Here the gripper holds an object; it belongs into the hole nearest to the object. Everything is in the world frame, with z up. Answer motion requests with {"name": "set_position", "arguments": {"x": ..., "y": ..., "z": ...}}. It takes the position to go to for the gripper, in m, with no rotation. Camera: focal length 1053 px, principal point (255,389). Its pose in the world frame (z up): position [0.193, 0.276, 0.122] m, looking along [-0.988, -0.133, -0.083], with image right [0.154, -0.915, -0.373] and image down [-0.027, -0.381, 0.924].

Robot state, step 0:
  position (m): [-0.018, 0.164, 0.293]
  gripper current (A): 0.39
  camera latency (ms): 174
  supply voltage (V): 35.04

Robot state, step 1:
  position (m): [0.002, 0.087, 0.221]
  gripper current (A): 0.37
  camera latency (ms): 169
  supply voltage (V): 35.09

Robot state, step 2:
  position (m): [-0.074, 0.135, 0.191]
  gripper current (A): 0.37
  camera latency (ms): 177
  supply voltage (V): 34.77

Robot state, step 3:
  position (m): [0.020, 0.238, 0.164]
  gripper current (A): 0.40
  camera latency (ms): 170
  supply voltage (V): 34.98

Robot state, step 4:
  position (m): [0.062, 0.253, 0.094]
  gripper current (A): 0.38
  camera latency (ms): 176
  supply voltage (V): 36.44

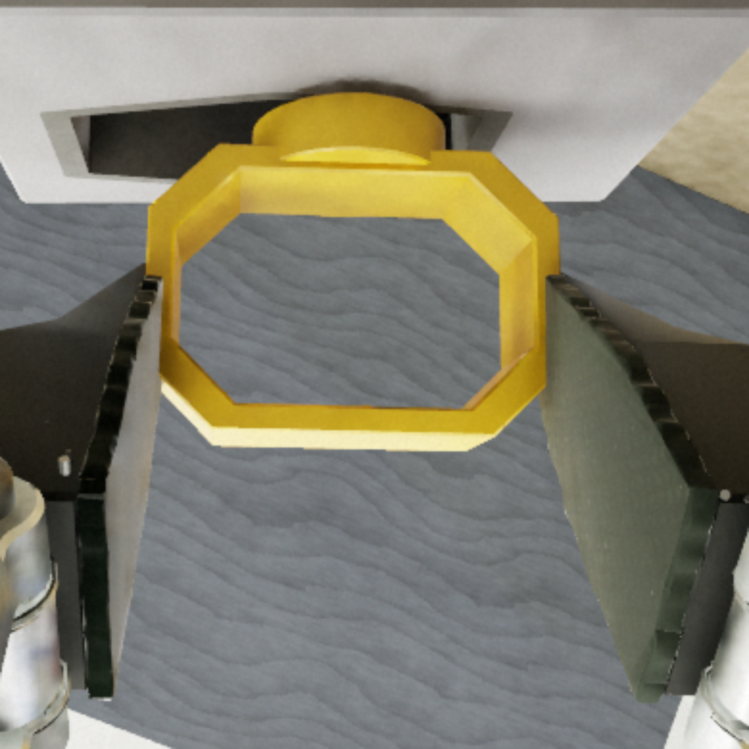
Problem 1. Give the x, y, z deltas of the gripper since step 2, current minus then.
[0.136, 0.118, -0.097]
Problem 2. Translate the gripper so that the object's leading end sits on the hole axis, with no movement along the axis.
{"name": "set_position", "arguments": {"x": 0.054, "y": 0.260, "z": 0.098}}
